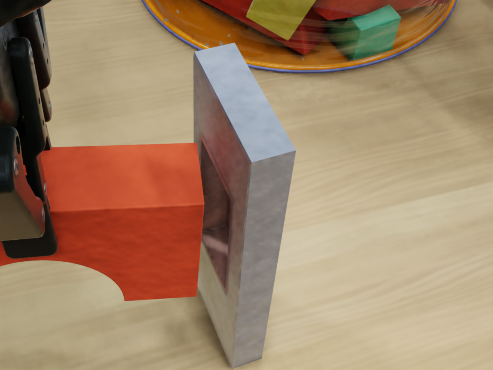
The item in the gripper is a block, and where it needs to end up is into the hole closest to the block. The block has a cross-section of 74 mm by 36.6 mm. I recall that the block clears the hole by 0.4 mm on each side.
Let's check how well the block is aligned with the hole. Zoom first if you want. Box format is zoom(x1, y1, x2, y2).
zoom(30, 60, 280, 310)
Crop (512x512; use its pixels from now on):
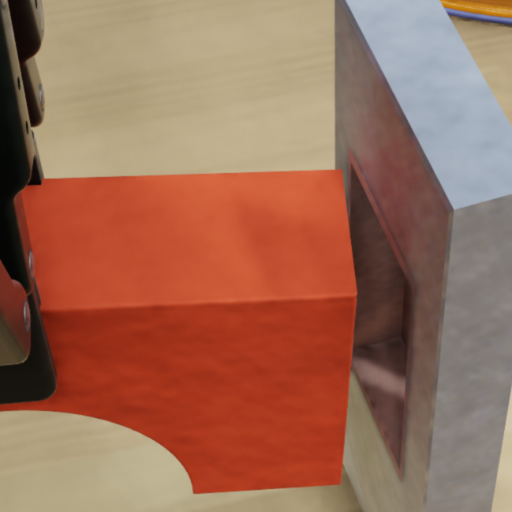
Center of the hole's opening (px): x=376, y=324
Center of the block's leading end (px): x=341, y=334
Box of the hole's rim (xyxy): [348, 161, 411, 470]
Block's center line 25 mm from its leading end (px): x=233, y=339
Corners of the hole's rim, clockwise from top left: x=350, y=161, x=411, y=289, x=399, y=470, x=348, y=352
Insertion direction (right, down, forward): [0.93, -0.26, 0.27]
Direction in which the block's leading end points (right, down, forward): [0.99, -0.04, 0.16]
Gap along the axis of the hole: 8.8 mm
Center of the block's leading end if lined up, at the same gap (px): x=341, y=334
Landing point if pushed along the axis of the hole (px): x=376, y=323

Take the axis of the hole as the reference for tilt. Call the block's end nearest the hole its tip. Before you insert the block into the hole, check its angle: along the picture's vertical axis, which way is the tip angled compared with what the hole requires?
Down

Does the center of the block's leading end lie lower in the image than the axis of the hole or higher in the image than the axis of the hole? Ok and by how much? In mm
0.1 mm higher

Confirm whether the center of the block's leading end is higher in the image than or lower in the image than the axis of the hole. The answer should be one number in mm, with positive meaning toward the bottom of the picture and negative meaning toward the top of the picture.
-0.1

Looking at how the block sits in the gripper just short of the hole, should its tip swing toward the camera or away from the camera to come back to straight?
Its tip should swing 6° away from the camera.

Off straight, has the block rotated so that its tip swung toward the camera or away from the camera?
Toward the camera

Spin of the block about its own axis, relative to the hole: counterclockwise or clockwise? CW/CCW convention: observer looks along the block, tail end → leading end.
Counterclockwise
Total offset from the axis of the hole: 0.3 mm
